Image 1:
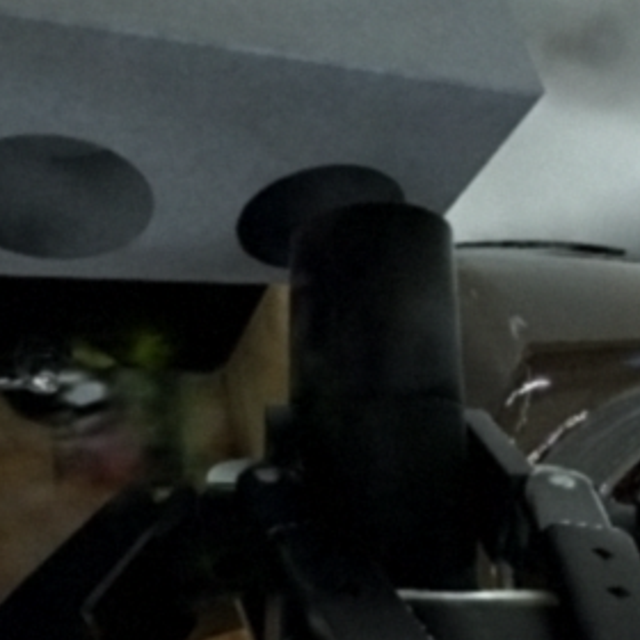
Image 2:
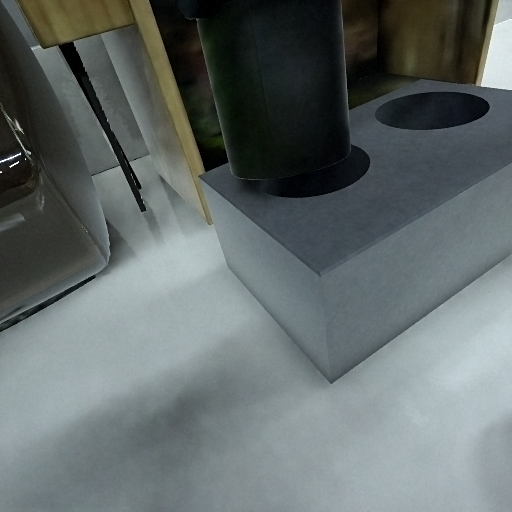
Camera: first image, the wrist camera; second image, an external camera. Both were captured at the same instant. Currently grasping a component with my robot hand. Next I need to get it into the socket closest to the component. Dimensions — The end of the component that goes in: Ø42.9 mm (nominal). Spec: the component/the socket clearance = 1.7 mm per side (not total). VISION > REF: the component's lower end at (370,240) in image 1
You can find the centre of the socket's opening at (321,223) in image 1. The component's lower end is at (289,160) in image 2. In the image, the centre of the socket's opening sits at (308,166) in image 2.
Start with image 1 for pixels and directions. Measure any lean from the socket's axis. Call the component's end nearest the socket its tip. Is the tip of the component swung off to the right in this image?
Yes.
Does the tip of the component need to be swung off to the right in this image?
No.
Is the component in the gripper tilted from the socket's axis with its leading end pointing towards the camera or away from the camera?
towards
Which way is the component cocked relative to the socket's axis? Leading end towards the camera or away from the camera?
towards
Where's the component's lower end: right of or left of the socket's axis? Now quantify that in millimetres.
right, 12 mm
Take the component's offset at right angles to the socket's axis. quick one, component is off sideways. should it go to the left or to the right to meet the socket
to the left
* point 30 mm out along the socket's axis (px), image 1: (340,320)
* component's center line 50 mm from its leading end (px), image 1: (375,426)
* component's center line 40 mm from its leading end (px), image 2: (269,30)
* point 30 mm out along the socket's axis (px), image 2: (300,84)
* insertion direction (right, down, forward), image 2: [0.19, 0.75, 0.63]
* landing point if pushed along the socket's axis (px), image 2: (292,180)
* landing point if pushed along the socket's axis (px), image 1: (364,215)
